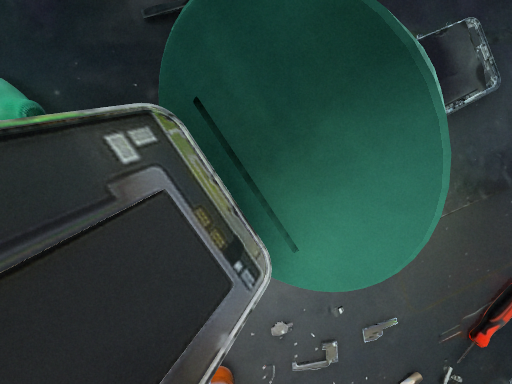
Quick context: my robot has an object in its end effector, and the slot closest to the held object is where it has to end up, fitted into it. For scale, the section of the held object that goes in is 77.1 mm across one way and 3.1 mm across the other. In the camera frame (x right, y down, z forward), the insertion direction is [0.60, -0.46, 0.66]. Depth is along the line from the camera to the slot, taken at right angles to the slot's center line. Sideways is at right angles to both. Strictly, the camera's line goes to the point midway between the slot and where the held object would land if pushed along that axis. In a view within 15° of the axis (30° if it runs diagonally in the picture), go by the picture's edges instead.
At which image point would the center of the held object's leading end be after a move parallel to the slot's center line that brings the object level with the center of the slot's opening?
(245, 177)

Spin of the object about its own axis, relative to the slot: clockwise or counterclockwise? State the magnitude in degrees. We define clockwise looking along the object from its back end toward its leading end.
2° clockwise

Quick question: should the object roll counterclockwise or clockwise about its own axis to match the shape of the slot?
counterclockwise

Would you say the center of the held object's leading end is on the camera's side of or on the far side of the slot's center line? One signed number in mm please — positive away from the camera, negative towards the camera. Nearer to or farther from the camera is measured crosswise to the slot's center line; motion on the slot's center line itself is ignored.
0.6

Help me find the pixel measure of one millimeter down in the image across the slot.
2.4

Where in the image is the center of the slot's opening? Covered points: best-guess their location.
(247, 178)

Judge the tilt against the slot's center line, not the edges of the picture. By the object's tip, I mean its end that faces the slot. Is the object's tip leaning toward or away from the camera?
It's leaning away from the camera.

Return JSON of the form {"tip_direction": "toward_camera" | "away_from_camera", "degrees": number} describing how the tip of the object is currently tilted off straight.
{"tip_direction": "away_from_camera", "degrees": 6}

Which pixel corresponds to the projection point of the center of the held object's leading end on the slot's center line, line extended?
(229, 190)

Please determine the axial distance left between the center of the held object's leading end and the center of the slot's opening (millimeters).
11.3

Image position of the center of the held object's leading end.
(227, 189)

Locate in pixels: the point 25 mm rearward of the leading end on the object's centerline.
(173, 225)
